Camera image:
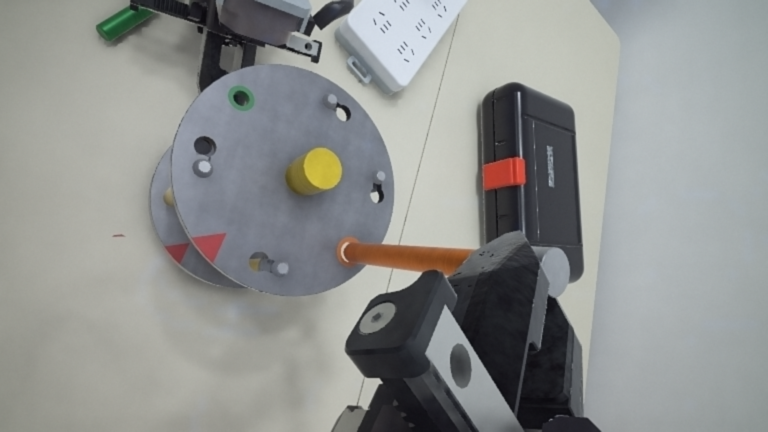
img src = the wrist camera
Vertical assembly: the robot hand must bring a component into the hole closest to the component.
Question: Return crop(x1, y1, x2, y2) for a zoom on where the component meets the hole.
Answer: crop(320, 190, 420, 290)
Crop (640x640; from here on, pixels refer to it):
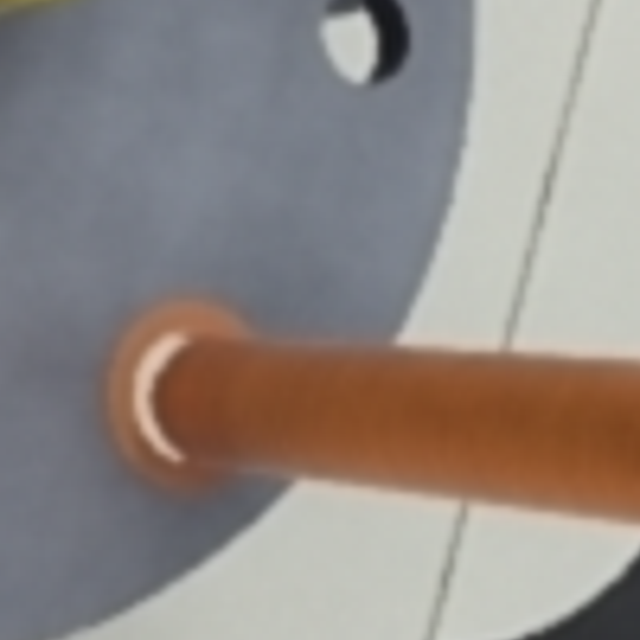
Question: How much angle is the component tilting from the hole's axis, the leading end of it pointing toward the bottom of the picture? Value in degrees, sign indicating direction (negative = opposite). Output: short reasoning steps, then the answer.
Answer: Leading end at [189, 398]
50 mm back along its center line: [502, 428]
If it were straight, that would be at [512, 377]
The difference has a component of 50.9 px toward the bottom of the picture
At about 12.87 px/mm, that's 50.9 / 12.87 = 4.0 mm
Its back end leans asin(4.0 / 50) = 5° that way, so its leading end points toward the top of the picture
=> -5
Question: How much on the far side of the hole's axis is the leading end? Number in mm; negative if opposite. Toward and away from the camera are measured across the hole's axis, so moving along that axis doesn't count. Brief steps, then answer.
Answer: Leading end at [189, 398], hole at [192, 395]
Gap along the axis ≈ 2.5 mm
Pushed straight in, it lands at [176, 399]
Its miss has a component of 16.5 px nearer to the camera
Scale that way ≈ 9.12 px/mm
Offset = 16.5 / 9.12 = 1.8 mm
=> -1.8
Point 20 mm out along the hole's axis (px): [306, 388]
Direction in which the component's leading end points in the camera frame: [-0.56, 0.03, 0.83]
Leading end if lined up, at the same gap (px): [205, 395]
